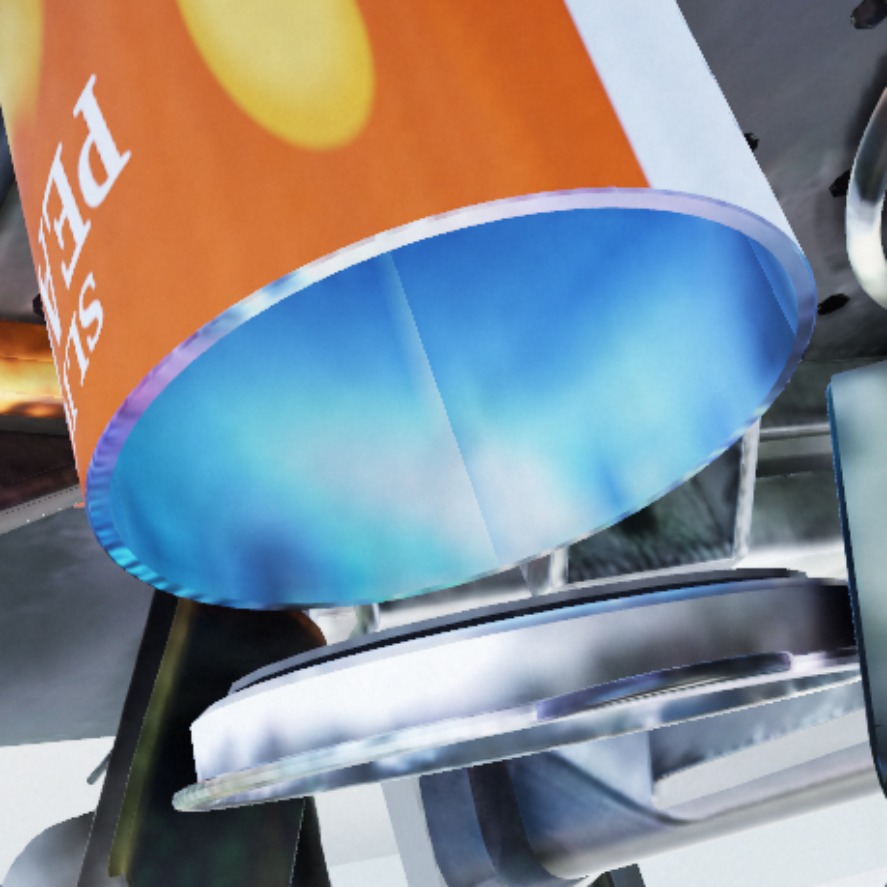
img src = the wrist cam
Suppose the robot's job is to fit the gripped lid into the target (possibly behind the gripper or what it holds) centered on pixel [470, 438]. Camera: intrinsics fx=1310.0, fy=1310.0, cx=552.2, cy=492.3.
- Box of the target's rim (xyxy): [109, 202, 798, 597]
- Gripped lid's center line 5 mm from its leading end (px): (533, 694)
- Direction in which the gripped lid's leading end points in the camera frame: [-0.20, -0.96, 0.22]
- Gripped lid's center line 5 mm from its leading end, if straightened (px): (540, 691)
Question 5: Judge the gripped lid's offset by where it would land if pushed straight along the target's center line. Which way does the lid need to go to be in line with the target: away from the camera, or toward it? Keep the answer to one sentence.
It needs to go toward the camera.
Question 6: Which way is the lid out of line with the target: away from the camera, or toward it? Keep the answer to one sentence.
It is out of line away from the camera.
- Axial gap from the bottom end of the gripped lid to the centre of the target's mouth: 15.0 mm
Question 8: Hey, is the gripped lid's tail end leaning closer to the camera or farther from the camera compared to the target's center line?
Farther
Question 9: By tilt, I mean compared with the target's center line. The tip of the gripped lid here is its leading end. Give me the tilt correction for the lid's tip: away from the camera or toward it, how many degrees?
Away from the camera, 11°
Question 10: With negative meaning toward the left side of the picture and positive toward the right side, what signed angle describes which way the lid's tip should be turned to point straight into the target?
-7°
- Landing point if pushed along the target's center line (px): (475, 497)
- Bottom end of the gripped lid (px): (523, 640)
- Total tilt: 14°
